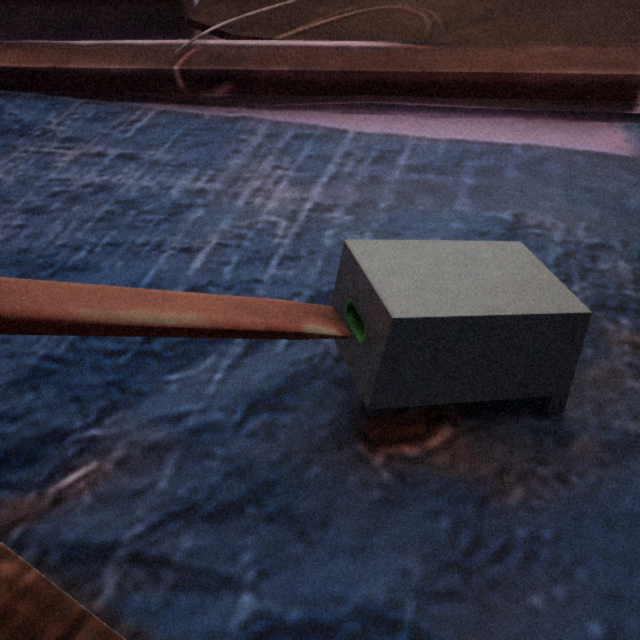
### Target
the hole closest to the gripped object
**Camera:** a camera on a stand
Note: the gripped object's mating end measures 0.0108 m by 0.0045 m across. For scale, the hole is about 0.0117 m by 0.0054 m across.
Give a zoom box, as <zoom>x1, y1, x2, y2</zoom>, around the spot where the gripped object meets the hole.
<zoom>150, 230, 400, 480</zoom>
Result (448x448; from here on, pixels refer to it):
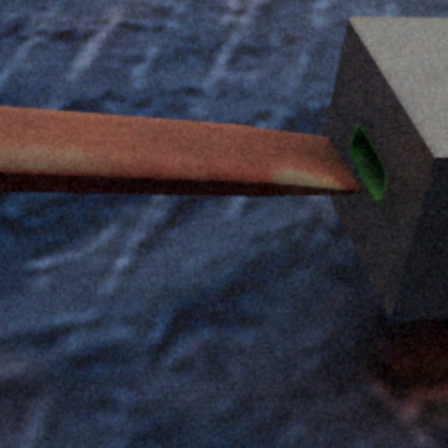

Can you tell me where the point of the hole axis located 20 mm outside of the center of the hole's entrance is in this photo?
(221, 167)

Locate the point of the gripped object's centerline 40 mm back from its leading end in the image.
(51, 150)

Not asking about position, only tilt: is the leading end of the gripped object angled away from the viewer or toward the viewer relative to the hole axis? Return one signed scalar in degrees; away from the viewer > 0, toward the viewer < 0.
+16

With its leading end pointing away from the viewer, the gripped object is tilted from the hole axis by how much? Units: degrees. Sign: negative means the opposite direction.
+16

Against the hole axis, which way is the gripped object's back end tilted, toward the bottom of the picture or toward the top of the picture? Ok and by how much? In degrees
up, 4°

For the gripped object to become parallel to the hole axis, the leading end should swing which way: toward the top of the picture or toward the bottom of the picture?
up

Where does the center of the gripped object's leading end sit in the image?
(343, 164)

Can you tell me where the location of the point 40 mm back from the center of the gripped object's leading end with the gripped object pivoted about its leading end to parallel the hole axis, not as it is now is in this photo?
(25, 174)

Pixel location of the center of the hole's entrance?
(367, 163)

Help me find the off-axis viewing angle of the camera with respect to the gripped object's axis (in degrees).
53°

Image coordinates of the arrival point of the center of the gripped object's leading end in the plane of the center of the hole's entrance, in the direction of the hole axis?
(378, 163)

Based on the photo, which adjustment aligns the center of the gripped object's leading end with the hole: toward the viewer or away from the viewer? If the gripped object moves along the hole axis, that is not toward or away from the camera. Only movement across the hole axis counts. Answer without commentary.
away

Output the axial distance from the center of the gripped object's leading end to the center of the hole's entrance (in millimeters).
5 mm

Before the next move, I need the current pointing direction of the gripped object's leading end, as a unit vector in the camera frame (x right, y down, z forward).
[0.82, 0.04, 0.57]

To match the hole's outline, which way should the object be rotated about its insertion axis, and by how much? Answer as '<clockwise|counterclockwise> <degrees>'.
counterclockwise 7

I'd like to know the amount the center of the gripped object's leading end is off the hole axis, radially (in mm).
4 mm

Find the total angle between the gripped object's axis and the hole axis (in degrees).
16°
